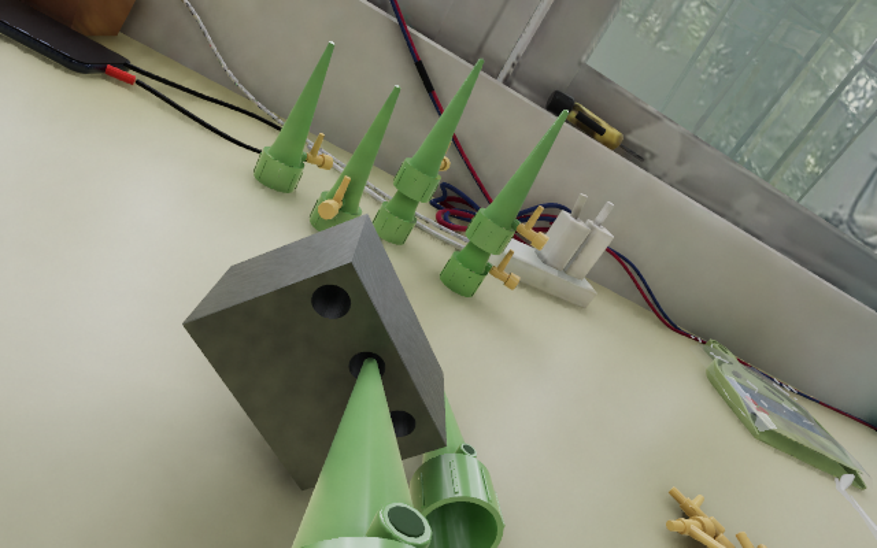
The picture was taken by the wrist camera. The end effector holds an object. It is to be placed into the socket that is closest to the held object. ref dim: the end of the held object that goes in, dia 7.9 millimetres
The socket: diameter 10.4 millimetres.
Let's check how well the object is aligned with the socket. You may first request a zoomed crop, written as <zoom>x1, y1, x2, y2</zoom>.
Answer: <zoom>300, 290, 450, 440</zoom>
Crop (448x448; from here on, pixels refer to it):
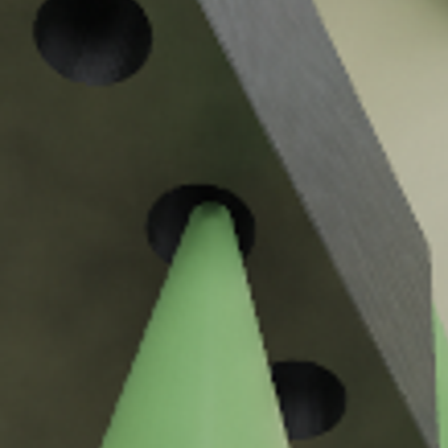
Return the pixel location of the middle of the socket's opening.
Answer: [201, 229]
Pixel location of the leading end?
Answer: [210, 217]
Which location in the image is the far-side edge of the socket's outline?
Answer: [193, 273]
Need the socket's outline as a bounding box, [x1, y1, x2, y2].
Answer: [145, 183, 256, 274]
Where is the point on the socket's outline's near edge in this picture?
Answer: [209, 184]
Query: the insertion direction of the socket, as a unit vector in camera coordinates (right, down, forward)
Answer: [-0.02, -0.43, 0.90]
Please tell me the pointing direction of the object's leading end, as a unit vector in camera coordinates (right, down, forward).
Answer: [-0.10, -0.22, 0.97]
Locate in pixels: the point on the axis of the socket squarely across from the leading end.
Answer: [198, 244]
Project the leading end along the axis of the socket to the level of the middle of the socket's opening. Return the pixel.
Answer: [213, 203]
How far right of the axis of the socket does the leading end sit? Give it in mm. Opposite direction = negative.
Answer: 1
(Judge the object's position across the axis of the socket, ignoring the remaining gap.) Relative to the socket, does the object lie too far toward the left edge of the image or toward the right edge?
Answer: It lies too far toward the right edge.
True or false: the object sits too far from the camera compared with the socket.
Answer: False
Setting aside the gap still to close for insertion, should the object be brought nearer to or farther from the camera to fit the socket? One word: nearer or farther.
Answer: farther
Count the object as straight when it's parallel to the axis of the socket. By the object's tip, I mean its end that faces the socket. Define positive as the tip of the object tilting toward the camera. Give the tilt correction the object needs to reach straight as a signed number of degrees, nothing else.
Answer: 14
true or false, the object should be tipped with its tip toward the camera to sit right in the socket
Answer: true
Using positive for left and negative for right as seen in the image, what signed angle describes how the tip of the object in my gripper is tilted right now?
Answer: 2°
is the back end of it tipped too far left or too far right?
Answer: right
